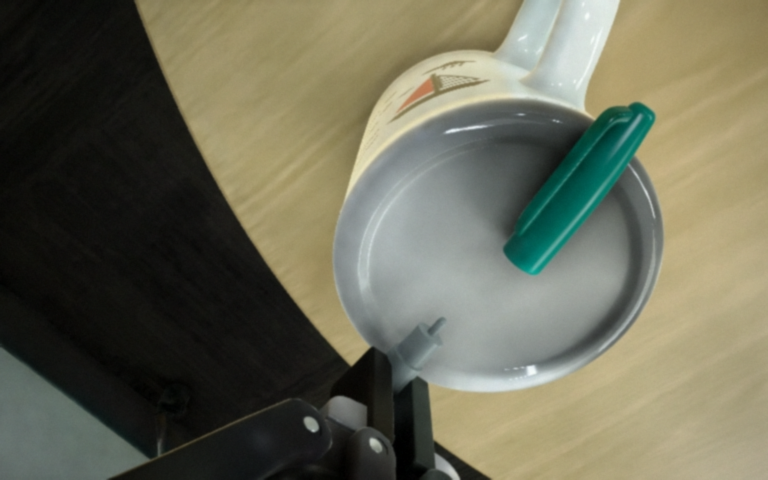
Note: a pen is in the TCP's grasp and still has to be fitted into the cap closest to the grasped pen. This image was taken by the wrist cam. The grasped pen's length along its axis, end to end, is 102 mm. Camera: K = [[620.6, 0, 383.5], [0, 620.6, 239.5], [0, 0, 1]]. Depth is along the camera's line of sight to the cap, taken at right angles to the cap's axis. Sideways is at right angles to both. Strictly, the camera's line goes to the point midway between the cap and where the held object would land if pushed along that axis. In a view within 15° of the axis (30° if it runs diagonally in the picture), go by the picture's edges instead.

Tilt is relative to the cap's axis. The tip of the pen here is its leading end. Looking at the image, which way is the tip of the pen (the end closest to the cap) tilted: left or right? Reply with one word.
right
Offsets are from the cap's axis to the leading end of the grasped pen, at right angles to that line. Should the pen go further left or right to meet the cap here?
right
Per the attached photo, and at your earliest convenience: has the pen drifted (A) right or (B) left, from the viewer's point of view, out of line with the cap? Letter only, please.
B
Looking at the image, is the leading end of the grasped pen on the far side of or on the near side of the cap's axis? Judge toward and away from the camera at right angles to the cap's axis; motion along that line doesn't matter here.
Near side
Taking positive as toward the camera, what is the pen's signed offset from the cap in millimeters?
+4.5 mm
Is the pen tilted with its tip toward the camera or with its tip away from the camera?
It's tilted 11° with its tip away from the camera.
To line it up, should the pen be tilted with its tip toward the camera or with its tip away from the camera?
Tilt it 11° with its tip toward the camera.
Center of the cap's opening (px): [520, 260]
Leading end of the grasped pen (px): [445, 318]
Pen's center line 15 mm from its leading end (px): [412, 353]
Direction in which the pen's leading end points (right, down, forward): [0.63, -0.73, -0.26]
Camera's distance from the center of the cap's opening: 17.8 cm
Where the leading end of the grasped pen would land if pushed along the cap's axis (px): [499, 250]
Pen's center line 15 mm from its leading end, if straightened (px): [418, 352]
